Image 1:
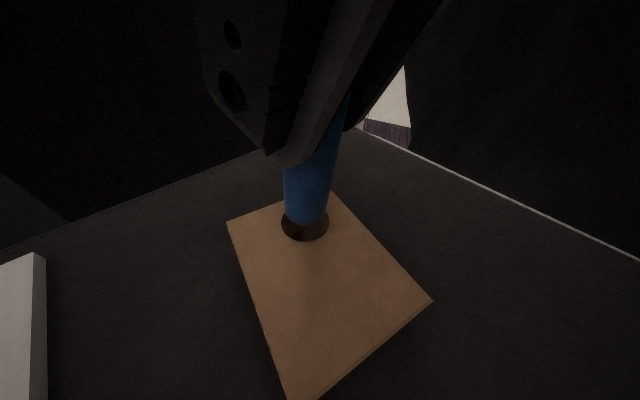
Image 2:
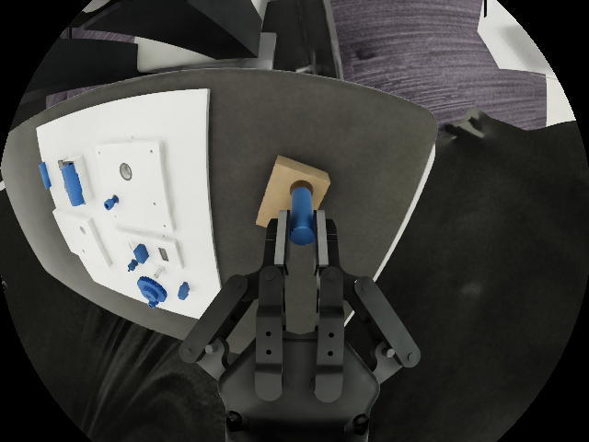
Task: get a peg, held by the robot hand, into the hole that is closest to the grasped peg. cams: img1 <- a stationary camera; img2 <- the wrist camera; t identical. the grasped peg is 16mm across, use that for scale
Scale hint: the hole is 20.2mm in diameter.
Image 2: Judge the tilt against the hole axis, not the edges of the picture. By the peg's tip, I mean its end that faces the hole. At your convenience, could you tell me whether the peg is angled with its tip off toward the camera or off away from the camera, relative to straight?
Toward
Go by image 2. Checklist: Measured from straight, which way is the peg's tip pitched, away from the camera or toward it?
The tip is pitched 5° toward the camera.
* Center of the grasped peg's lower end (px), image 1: (305, 209)
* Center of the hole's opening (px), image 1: (305, 220)
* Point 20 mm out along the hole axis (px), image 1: (304, 184)
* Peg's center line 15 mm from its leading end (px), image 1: (307, 180)
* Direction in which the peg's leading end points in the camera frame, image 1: [-0.11, 0.66, 0.74]
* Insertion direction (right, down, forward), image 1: [-0.04, 0.70, 0.72]
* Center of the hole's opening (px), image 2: (301, 191)
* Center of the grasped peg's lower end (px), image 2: (301, 195)
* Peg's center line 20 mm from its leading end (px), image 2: (301, 209)
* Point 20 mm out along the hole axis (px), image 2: (301, 202)
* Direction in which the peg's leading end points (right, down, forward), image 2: [0.02, -0.62, 0.78]
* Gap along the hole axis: 7.6 mm
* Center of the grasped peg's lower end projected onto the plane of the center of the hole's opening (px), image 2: (301, 191)
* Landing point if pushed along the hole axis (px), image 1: (305, 221)
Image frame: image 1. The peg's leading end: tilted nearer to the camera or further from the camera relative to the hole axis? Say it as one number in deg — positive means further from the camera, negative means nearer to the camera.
3
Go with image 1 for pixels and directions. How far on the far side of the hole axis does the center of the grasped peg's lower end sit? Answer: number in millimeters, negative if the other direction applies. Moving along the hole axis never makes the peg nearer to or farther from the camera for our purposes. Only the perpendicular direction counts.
-0.2
